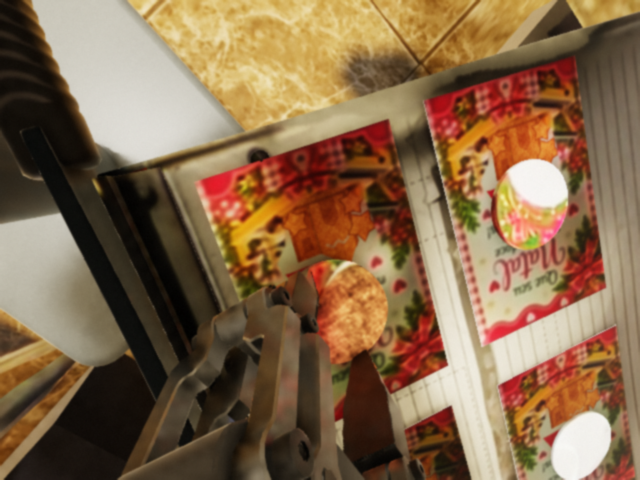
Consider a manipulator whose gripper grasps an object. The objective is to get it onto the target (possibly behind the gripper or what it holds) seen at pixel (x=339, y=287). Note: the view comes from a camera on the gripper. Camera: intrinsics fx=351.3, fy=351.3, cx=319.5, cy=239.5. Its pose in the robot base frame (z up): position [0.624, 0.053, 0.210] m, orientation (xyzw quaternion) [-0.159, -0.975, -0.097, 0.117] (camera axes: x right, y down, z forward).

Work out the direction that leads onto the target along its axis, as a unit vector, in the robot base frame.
[0.00, 0.00, -1.00]
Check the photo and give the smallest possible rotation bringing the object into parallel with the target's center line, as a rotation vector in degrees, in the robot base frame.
[0, -8, 0]
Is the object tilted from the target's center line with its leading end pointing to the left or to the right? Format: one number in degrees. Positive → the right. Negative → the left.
7
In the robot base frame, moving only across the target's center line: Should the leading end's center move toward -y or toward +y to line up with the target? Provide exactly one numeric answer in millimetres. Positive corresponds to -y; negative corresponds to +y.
6.2
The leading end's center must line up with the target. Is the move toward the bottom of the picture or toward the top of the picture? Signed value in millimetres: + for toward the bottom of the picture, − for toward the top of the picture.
-8.5
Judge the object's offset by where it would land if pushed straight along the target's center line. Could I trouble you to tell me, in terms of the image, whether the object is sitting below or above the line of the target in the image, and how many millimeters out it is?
Below, 8.5 mm
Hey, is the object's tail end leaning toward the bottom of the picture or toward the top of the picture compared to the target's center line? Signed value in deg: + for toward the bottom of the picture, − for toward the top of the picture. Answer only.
3
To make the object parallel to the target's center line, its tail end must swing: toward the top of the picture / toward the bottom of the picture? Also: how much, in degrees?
up, 3°
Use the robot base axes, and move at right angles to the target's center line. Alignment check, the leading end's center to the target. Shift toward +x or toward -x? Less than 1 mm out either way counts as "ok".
-x
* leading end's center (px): [333, 311]
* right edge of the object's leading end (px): [385, 308]
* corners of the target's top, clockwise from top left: [191, 178], [389, 118], [449, 368], [293, 443]
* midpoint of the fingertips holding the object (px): [333, 312]
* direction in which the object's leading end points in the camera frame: [-0.13, -0.20, 0.97]
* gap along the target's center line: 11.4 mm
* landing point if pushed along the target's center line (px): [327, 303]
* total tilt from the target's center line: 8°
